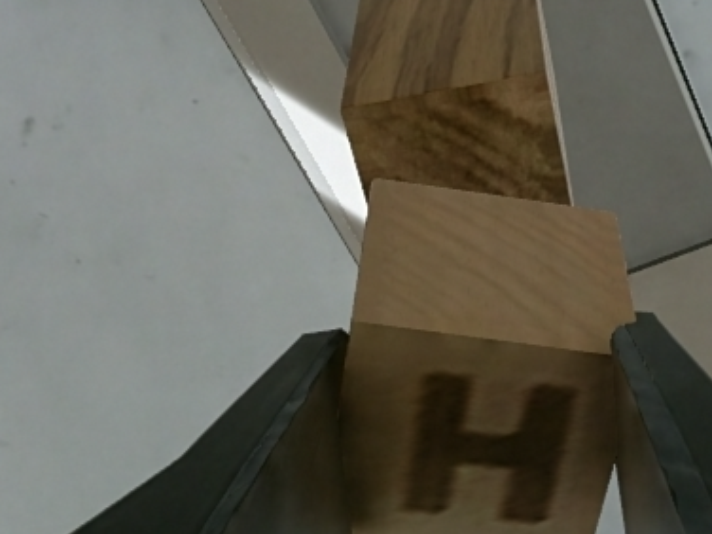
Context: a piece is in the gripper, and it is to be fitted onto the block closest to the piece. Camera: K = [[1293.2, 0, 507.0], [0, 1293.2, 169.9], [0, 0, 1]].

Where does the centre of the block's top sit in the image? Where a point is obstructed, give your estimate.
(463, 179)
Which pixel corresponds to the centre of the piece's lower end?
(475, 295)
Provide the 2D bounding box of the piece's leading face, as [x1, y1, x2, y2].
[343, 175, 617, 403]
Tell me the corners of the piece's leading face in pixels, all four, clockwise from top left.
(372, 175), (617, 210), (569, 403), (343, 375)
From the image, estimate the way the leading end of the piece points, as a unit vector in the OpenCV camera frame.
[-0.02, -0.47, 0.88]
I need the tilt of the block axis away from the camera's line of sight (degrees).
30
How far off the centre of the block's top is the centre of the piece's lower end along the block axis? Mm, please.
28 mm
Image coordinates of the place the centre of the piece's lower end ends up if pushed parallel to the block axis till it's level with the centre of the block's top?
(474, 182)
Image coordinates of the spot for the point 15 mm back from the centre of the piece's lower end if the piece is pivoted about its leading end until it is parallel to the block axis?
(477, 371)
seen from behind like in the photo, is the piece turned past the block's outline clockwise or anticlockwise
clockwise
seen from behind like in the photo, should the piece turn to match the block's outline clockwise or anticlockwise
anticlockwise
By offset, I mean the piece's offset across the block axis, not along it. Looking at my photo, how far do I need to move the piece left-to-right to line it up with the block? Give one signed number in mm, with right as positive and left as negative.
-2 mm
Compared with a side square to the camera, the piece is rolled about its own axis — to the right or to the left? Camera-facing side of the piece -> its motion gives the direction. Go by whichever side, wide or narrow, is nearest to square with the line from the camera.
Right
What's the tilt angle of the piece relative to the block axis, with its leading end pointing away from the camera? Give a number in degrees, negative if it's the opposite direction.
+1
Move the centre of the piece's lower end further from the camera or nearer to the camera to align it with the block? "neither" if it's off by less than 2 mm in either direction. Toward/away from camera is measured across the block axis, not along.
neither
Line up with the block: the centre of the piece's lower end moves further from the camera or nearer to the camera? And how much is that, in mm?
0 mm
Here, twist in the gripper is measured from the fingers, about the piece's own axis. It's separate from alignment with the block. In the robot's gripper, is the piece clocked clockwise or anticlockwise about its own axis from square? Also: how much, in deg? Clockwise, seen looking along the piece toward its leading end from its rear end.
13° clockwise
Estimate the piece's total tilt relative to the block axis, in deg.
2
